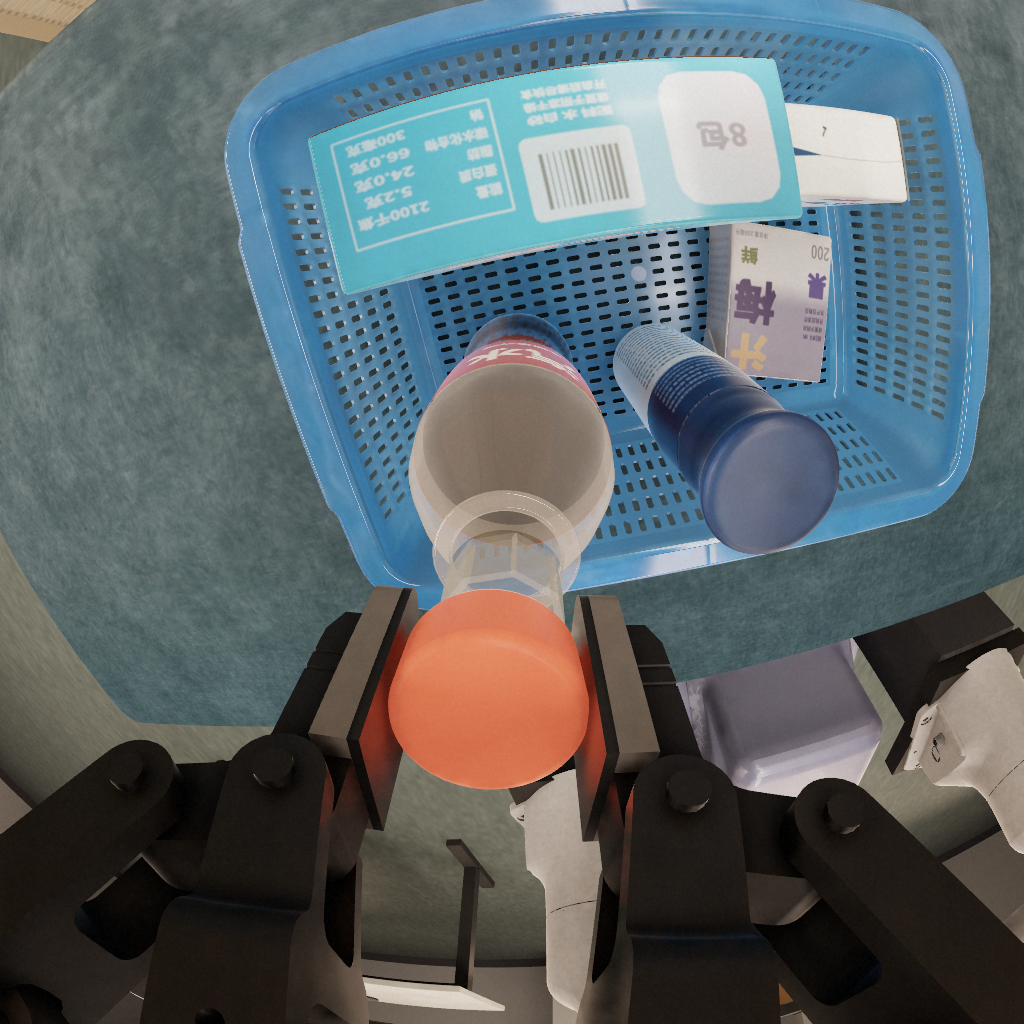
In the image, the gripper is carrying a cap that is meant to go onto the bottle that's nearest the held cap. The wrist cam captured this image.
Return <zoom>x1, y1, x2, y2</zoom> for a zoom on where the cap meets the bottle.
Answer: <zoom>390, 520, 710, 840</zoom>
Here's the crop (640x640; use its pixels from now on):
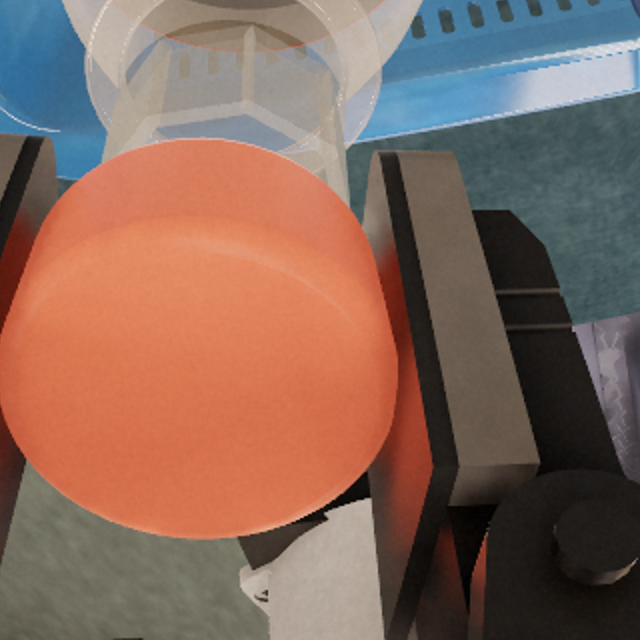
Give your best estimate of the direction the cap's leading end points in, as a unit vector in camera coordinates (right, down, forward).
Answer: [-0.01, -0.25, 0.97]
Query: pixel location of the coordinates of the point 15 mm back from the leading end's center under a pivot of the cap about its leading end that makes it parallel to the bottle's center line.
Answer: (192, 429)
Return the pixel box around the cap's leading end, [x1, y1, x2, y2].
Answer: [32, 132, 373, 420]
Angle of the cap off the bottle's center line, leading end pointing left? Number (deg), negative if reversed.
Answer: 1
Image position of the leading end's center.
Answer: (202, 288)
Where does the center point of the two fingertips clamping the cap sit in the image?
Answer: (206, 271)
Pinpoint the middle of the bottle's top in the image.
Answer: (225, 203)
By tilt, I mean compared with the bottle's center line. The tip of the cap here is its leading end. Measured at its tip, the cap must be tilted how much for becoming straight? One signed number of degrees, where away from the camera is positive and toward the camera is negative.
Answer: -14°
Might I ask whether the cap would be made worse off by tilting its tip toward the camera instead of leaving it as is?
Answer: No
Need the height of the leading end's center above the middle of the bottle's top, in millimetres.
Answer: 11.3 mm
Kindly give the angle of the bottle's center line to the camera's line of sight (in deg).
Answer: 41°
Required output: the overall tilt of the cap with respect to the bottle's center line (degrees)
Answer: 14°
